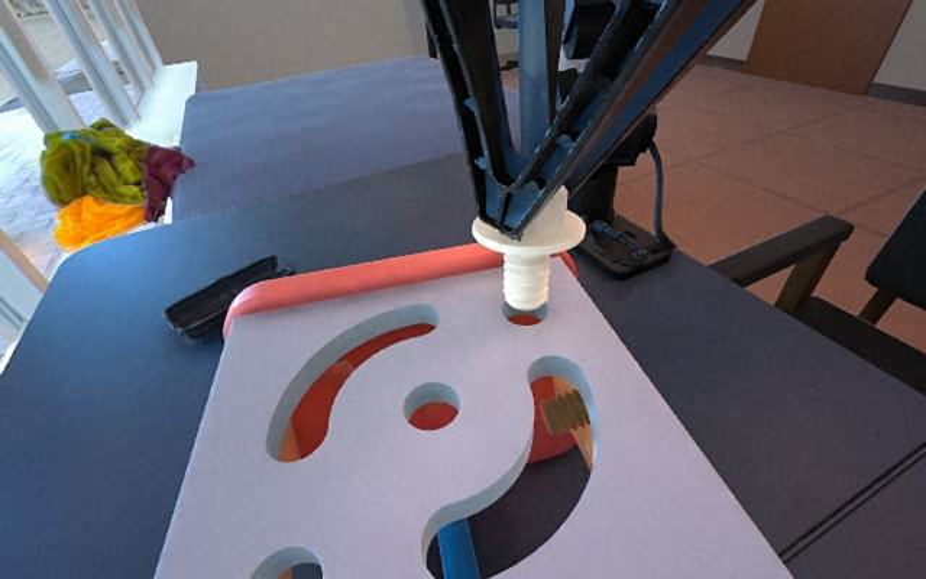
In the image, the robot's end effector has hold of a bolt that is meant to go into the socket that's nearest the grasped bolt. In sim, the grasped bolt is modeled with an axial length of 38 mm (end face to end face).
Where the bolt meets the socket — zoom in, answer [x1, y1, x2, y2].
[450, 210, 600, 360]
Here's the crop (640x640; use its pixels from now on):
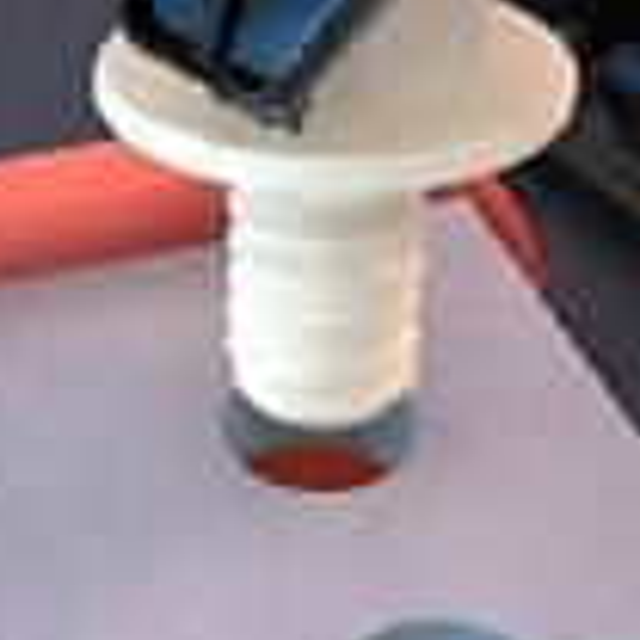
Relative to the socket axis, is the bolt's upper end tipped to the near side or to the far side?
Far side
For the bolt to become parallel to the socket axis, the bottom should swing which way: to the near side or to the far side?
Far side
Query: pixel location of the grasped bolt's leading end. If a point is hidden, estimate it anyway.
x=319, y=391
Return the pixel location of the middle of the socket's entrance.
x=318, y=423
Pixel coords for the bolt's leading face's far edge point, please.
x=320, y=347
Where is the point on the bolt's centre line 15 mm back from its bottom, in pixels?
x=326, y=218
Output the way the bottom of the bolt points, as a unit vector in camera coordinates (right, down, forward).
[0.05, 0.85, 0.52]
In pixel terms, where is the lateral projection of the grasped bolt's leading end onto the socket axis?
x=319, y=384
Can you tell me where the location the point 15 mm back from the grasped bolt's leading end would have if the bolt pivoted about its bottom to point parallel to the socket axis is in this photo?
x=324, y=233
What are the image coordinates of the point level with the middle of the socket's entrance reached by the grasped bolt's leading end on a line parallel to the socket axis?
x=318, y=429
